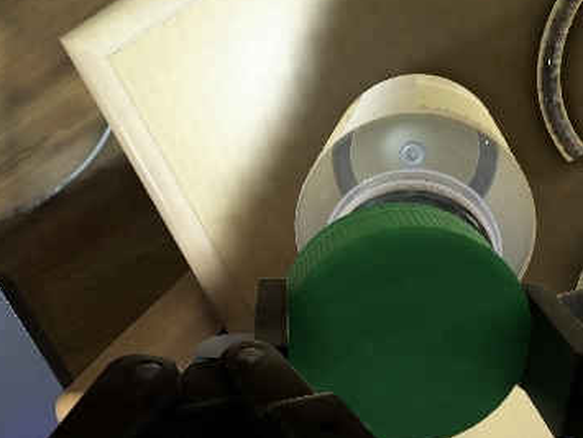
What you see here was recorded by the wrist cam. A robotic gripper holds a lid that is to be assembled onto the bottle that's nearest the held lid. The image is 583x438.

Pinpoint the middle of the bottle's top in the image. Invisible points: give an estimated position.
(409, 268)
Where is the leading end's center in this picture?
(392, 310)
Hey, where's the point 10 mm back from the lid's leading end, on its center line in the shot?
(399, 328)
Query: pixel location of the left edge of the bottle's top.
(325, 263)
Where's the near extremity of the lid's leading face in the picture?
(397, 202)
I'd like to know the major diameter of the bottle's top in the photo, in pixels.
171 px
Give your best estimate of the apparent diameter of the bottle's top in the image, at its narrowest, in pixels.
152 px
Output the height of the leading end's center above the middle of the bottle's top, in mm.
26 mm
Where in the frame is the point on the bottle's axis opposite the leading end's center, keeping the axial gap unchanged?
(407, 306)
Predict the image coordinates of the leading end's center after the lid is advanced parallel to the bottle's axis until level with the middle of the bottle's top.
(395, 272)
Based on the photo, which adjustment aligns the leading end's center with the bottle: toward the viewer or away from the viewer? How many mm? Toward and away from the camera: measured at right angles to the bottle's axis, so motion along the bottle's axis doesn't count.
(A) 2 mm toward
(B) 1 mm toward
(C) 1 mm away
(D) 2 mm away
A
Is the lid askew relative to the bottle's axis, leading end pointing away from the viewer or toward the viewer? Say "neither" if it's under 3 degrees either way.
neither
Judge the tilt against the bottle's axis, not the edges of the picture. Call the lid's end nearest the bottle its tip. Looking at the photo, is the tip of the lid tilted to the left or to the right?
To the left.
